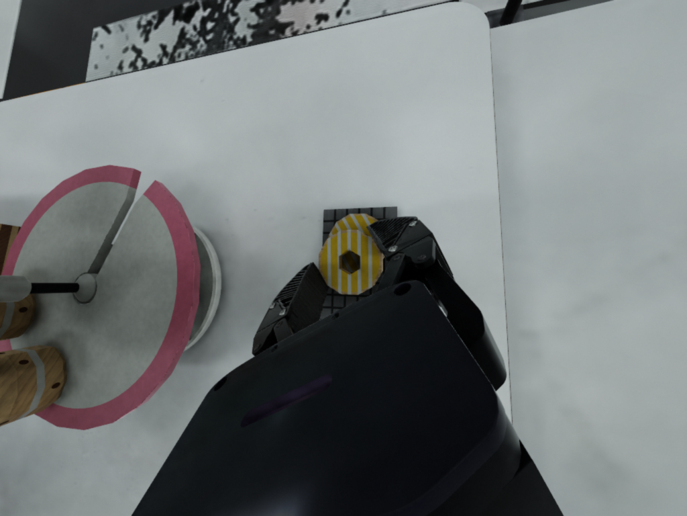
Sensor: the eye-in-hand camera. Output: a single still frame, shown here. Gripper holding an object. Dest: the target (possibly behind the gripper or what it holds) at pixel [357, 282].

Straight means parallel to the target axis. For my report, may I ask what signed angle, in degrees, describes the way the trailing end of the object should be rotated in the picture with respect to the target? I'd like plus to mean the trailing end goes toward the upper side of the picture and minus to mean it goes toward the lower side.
+8°

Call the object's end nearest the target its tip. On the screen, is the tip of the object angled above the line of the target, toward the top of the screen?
Yes

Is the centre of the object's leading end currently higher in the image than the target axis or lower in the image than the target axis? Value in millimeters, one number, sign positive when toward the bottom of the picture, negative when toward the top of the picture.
-18.2
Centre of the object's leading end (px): (351, 261)
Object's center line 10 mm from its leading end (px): (349, 262)
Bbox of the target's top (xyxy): [317, 206, 397, 367]
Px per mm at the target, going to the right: 1.1
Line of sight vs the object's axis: 12°
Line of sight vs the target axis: 8°

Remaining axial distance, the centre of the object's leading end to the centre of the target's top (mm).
Unclear when looking along the axis: probably 0 to 22 mm. A look from the side would help.
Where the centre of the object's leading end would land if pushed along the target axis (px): (354, 263)
